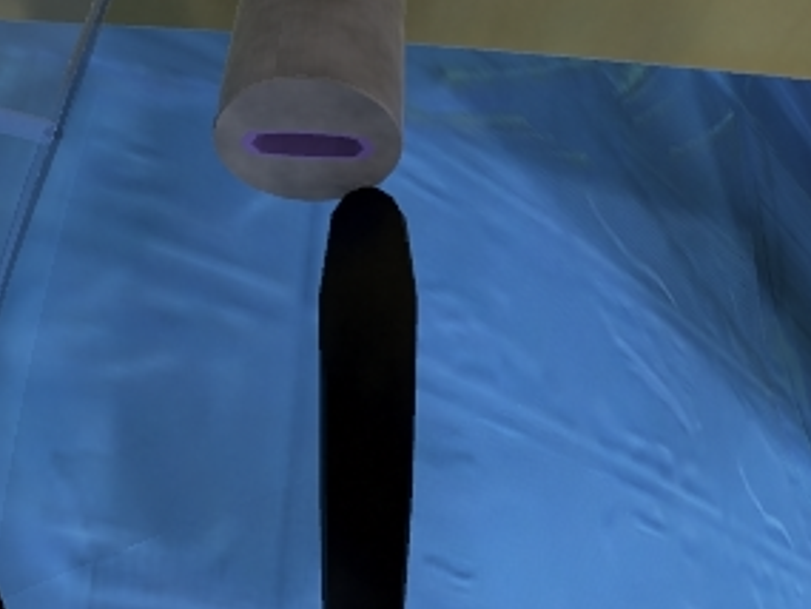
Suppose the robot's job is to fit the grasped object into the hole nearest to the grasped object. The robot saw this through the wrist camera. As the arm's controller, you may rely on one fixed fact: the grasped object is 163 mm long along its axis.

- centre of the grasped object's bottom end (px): (369, 191)
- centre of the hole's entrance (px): (307, 145)
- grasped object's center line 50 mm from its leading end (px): (357, 490)
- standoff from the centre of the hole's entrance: 0.001 m
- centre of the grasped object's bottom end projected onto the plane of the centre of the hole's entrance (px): (370, 186)

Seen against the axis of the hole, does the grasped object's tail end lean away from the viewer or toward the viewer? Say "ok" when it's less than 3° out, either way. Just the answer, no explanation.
ok

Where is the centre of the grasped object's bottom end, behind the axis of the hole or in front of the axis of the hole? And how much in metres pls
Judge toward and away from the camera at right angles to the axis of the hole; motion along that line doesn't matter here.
behind, 0.009 m

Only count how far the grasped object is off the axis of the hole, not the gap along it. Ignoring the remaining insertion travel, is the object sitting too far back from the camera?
Yes.
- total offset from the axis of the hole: 0.013 m
